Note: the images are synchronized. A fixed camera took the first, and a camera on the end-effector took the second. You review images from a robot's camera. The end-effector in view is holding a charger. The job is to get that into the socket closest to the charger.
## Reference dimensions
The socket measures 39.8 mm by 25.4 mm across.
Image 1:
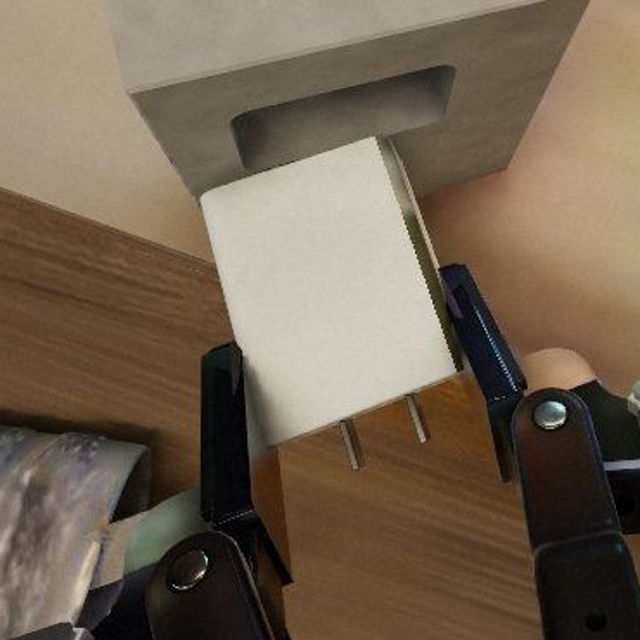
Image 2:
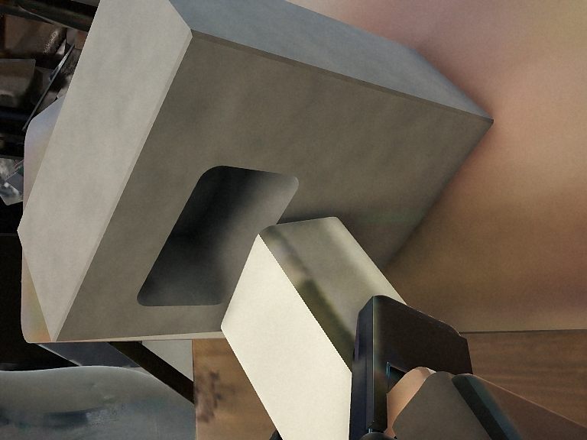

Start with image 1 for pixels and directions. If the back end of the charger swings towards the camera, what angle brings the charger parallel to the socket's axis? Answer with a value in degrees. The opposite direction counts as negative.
1
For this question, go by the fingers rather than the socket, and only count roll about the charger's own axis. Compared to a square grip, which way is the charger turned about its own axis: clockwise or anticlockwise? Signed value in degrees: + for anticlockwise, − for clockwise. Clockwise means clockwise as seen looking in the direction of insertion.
9
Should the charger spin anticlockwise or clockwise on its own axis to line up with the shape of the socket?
Clockwise
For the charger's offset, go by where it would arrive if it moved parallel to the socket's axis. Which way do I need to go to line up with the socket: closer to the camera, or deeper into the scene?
Closer to the camera.
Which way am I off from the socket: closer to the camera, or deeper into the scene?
Deeper into the scene.
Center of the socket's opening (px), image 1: (349, 118)
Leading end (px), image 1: (306, 176)
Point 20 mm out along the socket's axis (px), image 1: (382, 217)
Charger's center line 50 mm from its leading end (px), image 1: (379, 418)
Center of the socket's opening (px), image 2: (217, 242)
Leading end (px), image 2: (277, 274)
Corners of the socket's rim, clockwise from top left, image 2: (205, 162), (305, 177), (227, 304), (131, 307)
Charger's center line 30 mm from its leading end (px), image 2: (341, 372)
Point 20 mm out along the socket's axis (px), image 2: (257, 311)
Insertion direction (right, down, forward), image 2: [-0.46, -0.66, 0.59]
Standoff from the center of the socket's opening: 0.3 mm
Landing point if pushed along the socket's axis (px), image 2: (276, 273)
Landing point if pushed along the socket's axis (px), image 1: (306, 175)
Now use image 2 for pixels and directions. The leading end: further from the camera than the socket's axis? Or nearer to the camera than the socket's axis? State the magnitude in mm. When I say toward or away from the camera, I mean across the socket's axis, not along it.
Further, 22.6 mm
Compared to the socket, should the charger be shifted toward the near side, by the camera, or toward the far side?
Toward the near side, 22.6 mm.
